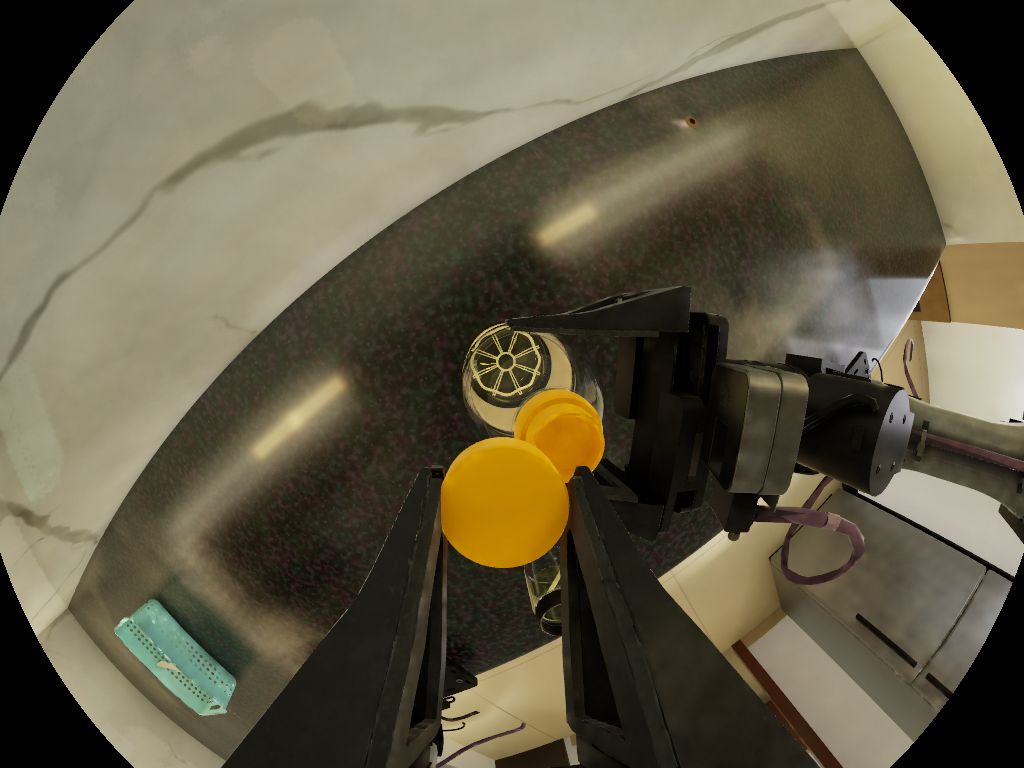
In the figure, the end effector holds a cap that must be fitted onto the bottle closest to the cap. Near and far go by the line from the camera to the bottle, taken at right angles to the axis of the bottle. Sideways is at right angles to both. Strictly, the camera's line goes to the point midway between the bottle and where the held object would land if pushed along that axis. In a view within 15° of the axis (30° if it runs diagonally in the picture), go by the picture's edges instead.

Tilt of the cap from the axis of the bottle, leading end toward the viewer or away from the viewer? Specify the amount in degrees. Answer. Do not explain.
Away, 10°
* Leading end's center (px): (502, 495)
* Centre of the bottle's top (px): (568, 448)
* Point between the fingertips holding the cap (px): (505, 484)
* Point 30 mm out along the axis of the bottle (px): (597, 486)
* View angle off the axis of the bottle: 24°
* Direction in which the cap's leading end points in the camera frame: [-0.06, 0.02, 1.00]
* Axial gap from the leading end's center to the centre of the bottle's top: 28 mm
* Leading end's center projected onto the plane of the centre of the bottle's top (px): (495, 456)
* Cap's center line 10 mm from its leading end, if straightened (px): (505, 514)
